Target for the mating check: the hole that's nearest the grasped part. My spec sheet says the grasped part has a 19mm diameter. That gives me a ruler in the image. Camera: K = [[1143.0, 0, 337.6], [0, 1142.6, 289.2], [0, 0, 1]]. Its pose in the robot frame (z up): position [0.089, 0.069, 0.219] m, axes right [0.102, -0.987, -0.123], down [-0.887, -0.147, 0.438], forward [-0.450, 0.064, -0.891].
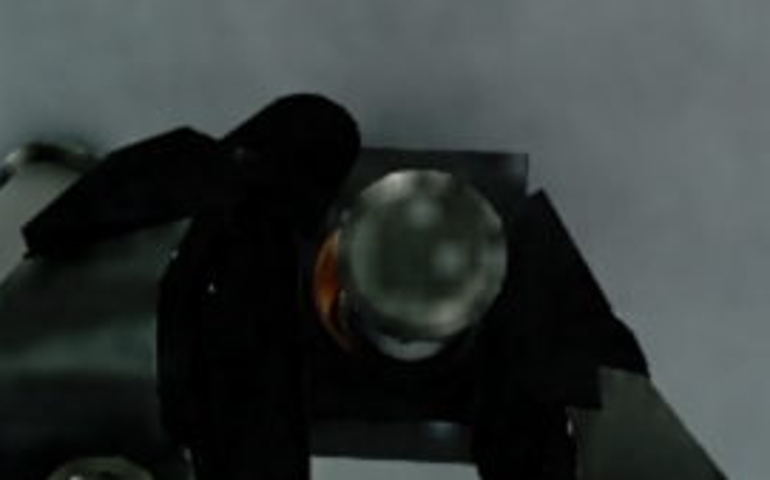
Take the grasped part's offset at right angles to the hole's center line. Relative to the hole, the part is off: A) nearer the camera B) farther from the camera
A
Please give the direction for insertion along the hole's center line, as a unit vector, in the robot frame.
[-0.68, -0.02, -0.74]
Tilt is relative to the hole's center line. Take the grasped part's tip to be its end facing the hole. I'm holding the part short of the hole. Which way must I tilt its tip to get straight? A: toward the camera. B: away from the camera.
A
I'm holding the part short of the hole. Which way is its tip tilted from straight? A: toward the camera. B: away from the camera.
B
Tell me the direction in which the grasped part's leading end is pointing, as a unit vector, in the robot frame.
[-0.52, 0.00, -0.86]
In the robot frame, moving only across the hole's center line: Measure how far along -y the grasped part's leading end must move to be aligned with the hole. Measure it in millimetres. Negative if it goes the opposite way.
-2.4
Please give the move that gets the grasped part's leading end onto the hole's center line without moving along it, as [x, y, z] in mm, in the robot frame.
[3.3, 2.4, -3.1]
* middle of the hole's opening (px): (397, 282)
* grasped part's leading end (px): (409, 309)
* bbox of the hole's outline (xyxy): [319, 209, 475, 358]
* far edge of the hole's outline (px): (399, 209)
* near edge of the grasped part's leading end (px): (407, 380)
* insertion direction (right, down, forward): [0.04, 0.28, 0.96]
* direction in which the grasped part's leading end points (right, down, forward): [0.05, 0.09, 1.00]
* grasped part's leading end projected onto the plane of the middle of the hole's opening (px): (409, 316)
